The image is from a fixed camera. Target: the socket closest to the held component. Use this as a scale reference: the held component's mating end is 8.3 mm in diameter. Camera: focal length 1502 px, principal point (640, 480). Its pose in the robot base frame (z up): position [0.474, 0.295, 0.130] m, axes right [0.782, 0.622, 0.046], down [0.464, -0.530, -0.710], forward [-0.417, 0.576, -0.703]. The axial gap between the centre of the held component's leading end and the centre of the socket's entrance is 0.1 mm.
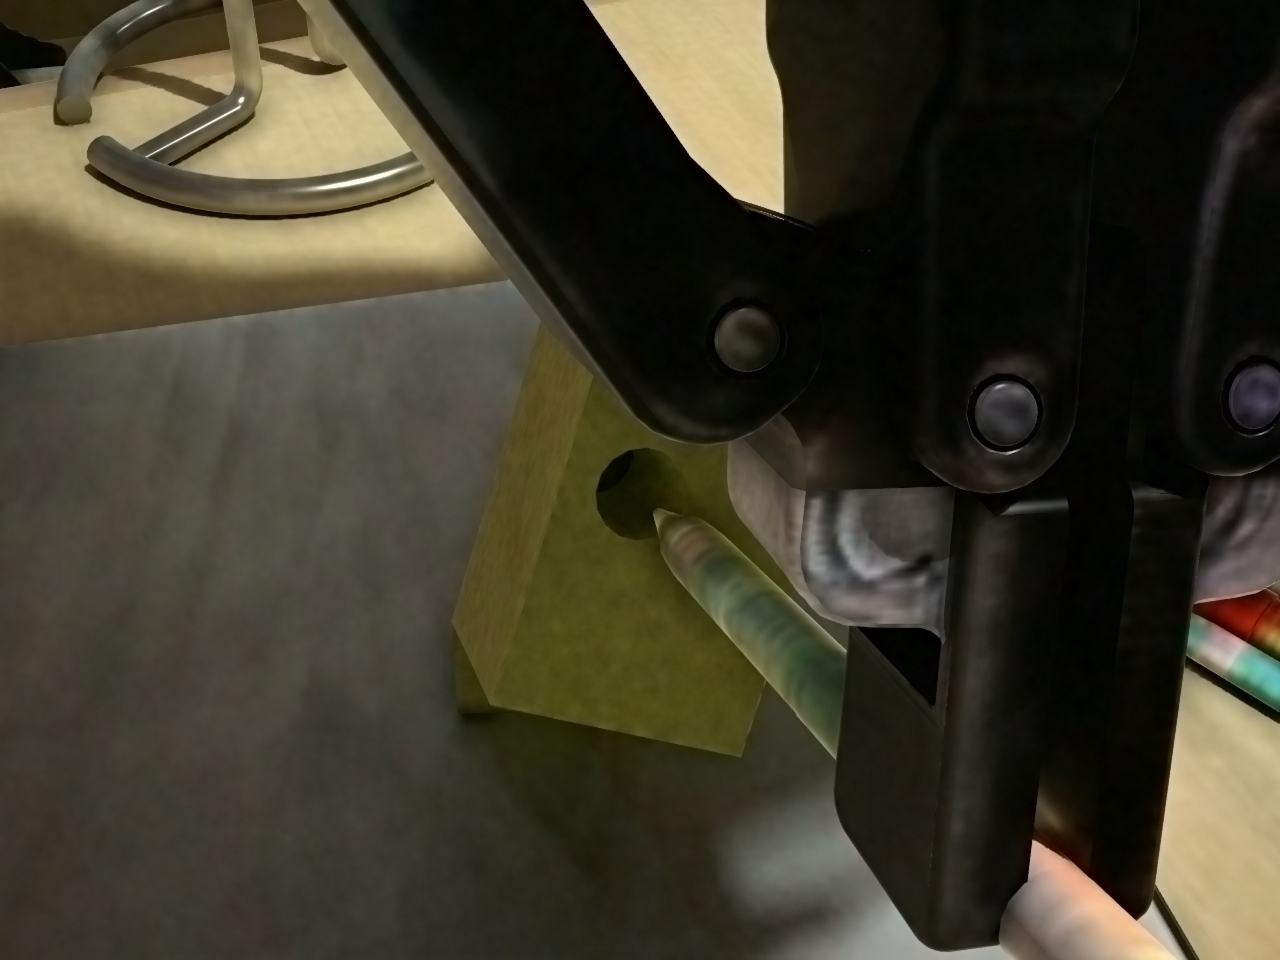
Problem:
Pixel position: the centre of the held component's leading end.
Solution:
(657, 512)
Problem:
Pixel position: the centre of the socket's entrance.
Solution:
(641, 494)
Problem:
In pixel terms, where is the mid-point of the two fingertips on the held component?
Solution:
(987, 880)
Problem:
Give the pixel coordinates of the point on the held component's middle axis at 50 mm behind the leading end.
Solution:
(776, 635)
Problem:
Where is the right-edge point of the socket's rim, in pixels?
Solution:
(687, 491)
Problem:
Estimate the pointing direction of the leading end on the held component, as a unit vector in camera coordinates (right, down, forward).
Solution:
[-0.26, -0.26, 0.93]
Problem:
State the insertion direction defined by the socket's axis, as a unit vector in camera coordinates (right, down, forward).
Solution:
[-0.26, -0.21, 0.94]
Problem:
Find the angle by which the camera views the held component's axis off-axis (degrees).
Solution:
22.8°
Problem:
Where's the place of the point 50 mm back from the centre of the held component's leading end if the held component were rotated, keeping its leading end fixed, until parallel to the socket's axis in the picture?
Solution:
(776, 615)
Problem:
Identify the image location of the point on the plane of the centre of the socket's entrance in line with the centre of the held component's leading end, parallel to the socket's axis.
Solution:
(657, 512)
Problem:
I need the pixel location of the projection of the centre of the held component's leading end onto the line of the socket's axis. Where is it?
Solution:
(641, 494)
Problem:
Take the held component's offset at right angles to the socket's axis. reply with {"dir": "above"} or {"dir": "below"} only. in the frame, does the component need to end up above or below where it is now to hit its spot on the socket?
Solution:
{"dir": "above"}
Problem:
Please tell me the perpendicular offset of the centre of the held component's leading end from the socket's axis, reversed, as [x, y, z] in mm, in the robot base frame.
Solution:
[-2.5, -0.7, 2.6]
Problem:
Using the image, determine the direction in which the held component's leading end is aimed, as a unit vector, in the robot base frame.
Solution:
[-0.71, 0.51, -0.48]
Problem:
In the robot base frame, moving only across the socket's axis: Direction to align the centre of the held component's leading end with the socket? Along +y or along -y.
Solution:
-y
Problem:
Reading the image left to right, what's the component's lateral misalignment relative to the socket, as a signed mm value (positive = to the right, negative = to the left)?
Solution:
+2 mm
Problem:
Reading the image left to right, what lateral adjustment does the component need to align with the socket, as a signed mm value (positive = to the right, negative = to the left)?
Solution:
-2 mm
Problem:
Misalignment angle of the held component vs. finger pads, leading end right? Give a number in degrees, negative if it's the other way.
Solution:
0.1
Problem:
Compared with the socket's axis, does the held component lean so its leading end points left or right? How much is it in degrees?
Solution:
Left, 0.1°
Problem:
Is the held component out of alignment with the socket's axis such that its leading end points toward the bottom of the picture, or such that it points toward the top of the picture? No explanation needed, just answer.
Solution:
Up
